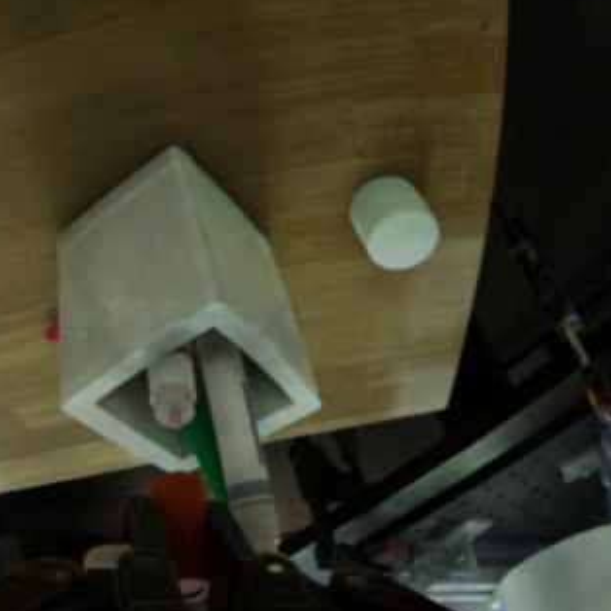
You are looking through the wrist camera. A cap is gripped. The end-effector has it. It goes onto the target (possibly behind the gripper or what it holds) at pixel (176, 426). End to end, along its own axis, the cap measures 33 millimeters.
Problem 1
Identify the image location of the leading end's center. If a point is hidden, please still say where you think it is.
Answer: [176, 488]

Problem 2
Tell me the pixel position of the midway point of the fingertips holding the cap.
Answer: [174, 529]

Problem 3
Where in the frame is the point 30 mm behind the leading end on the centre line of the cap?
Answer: [185, 581]

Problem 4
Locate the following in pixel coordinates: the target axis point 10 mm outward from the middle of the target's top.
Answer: [180, 454]

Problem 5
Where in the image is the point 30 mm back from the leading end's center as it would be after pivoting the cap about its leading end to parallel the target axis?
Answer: [186, 587]

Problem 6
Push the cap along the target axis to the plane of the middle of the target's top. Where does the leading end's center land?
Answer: [169, 434]

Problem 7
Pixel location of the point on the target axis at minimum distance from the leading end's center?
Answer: [183, 480]

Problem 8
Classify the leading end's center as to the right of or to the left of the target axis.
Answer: Left

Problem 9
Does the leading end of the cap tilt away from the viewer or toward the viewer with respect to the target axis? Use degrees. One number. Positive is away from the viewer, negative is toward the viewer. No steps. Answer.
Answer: +7

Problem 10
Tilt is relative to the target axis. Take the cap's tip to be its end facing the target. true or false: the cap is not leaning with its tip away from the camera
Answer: false

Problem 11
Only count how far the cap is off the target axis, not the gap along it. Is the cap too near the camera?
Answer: No

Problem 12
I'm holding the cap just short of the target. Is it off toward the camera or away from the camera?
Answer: It's off away from the camera.

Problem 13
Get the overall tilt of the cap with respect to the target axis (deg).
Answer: 7 degrees
